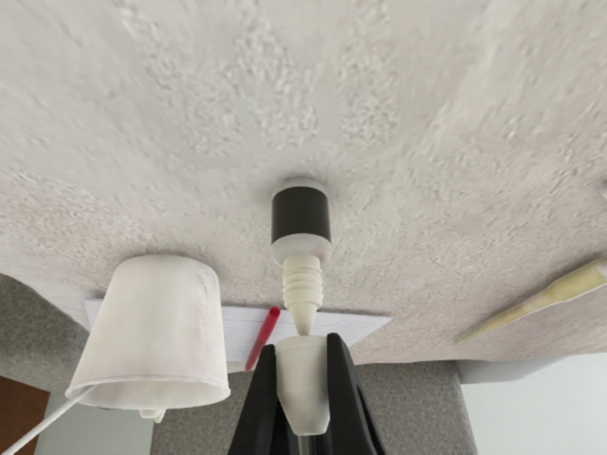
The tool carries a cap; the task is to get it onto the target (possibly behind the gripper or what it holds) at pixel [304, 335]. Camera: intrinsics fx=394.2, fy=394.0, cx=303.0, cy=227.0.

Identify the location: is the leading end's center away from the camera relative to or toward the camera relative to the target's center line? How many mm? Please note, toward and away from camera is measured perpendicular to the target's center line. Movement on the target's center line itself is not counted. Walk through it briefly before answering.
Leading end at (305, 344), target at (304, 335)
Gap along the axis ≈ 2.2 mm
Pushed straight on, it lands at (304, 337)
Its miss has a component of 1.6 px away from the camera
Scale that way ≈ 0.95 px/mm
Offset = 1.6 / 0.95 = 1.7 mm
=> away, 1.7 mm
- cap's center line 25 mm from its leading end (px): (309, 431)
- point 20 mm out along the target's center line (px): (308, 403)
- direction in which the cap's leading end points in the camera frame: [-0.05, -0.85, 0.53]
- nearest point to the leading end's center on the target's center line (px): (304, 342)
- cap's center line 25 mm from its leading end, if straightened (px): (310, 431)
